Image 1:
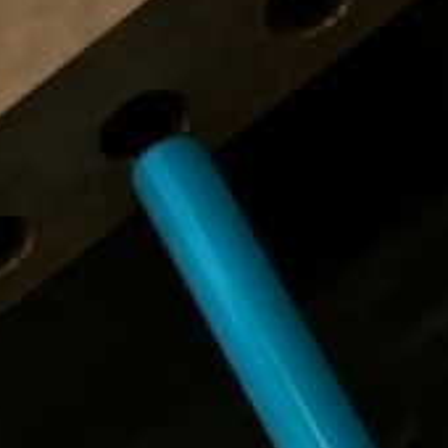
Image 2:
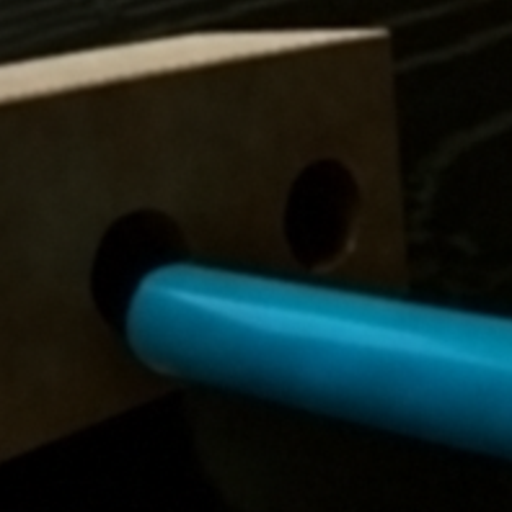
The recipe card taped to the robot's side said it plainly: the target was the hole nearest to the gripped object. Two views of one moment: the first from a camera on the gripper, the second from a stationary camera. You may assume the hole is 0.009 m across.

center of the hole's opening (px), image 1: (146, 127)
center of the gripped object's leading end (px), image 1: (165, 160)
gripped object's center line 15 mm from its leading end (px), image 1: (235, 285)
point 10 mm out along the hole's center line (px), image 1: (192, 209)
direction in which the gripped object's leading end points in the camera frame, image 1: [-0.45, -0.80, 0.40]
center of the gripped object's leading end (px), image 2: (162, 316)
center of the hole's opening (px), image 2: (143, 273)
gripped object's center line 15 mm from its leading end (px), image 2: (324, 351)
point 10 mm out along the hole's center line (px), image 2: (243, 291)
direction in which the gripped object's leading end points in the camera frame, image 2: [-0.79, -0.08, 0.61]
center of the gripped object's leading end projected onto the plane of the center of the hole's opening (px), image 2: (142, 312)
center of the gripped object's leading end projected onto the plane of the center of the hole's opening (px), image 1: (155, 142)

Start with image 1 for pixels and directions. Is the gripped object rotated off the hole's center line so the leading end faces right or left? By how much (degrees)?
0 degrees

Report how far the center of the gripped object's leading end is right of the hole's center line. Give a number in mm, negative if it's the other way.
0.0

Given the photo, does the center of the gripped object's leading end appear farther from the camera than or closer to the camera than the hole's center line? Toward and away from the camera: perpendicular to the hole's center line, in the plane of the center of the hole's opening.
farther

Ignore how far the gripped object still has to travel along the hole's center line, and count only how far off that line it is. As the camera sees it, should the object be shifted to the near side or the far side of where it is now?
the near side
